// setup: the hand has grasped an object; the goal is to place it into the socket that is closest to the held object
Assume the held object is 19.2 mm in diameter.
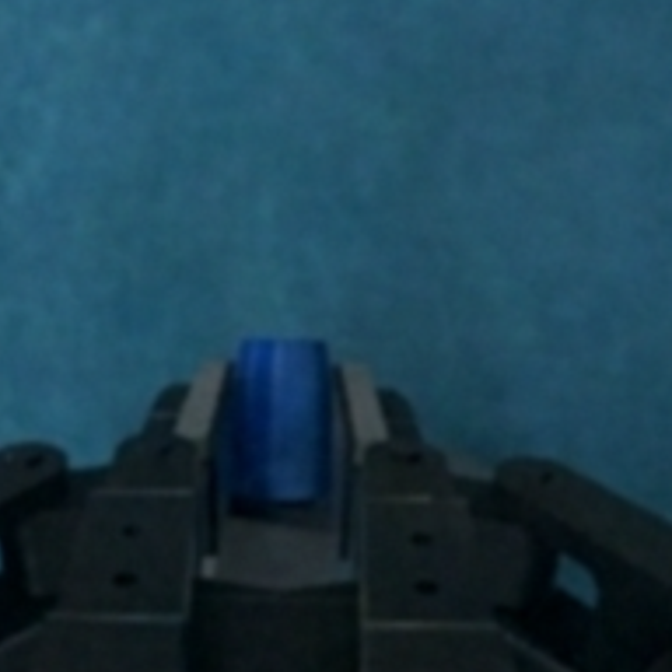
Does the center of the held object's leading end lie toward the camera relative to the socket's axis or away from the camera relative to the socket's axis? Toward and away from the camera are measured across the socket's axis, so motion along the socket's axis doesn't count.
toward

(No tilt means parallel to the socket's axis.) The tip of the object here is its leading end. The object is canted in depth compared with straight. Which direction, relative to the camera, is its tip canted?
Toward the camera

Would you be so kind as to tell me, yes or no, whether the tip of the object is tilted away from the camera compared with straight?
No
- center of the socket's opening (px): x=275, y=483
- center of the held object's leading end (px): x=280, y=491
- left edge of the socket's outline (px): x=229, y=471
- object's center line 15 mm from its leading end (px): x=281, y=413
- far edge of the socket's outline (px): x=280, y=466
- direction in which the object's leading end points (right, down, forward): [-0.02, 1.00, -0.08]
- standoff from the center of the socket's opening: 4 mm
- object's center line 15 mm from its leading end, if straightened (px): x=298, y=419
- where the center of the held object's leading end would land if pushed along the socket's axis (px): x=275, y=510
